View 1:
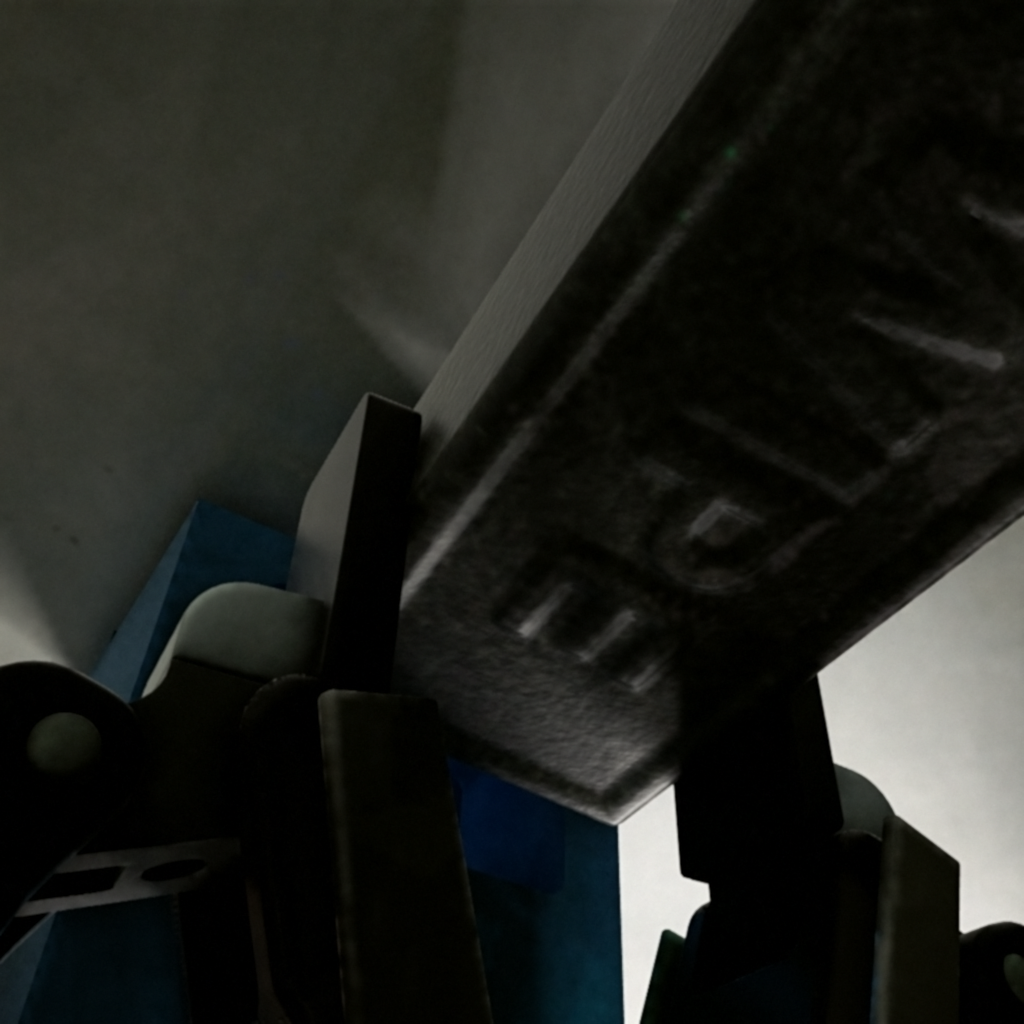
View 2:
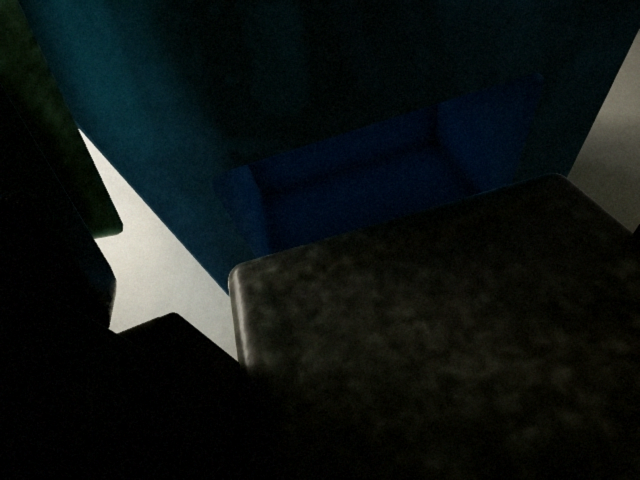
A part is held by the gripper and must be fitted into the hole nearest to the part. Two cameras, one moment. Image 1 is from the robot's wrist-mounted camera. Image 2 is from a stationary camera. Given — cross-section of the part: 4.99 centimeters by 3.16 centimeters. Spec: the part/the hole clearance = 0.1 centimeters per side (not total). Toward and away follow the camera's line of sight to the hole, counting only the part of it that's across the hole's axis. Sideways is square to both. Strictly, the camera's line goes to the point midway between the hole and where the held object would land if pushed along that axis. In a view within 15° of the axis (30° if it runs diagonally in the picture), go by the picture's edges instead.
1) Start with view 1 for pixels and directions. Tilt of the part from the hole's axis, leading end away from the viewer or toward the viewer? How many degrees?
away, 1 degree

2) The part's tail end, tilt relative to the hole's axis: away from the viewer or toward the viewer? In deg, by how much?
toward, 1 degree

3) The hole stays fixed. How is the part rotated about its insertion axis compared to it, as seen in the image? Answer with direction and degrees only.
clockwise 6 degrees

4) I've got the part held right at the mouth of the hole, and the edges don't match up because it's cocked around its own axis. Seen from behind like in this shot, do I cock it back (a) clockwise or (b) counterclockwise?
b
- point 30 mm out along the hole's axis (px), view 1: (531, 630)
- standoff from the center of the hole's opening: 11.2 mm
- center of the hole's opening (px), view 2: (382, 203)
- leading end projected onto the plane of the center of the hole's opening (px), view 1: (433, 710)
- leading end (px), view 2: (392, 271)
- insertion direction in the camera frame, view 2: [-0.21, -0.74, 0.64]
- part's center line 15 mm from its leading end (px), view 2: (434, 352)
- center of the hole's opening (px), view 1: (415, 736)
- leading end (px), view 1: (472, 673)

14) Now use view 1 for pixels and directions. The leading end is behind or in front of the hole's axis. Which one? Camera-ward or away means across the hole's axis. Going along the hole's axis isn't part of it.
behind

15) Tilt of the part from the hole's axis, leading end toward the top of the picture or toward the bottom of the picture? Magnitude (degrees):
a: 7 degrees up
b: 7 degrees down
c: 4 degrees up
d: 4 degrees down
d

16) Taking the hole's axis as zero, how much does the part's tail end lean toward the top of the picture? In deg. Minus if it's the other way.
4
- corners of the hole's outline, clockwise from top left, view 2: (205, 177), (548, 68), (499, 221), (276, 289)
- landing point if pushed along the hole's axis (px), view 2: (372, 226)
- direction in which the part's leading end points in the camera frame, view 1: [-0.49, 0.61, 0.63]
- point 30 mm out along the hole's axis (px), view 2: (461, 363)
